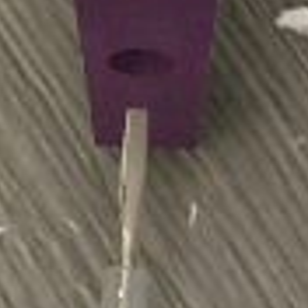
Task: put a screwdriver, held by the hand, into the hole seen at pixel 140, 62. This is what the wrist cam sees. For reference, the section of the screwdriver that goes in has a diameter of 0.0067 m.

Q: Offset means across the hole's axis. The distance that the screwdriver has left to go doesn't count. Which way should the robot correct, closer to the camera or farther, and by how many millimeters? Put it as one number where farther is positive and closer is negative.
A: -9.8 mm

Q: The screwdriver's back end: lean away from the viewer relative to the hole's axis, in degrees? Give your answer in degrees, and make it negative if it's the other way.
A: 1

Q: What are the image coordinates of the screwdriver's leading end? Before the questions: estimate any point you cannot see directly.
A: (138, 110)

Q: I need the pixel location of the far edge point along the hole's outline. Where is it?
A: (140, 76)

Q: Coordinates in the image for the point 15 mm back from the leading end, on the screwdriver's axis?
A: (130, 214)

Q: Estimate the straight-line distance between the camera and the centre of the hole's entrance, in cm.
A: 14.4 cm

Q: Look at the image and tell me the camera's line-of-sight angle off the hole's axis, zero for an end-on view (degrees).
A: 66

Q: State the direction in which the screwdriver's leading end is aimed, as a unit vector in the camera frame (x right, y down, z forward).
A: [0.07, -1.00, 0.07]

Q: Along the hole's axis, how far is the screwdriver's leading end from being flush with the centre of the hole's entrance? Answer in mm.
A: 2.7 mm

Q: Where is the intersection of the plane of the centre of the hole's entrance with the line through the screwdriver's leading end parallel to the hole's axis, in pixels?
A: (138, 92)
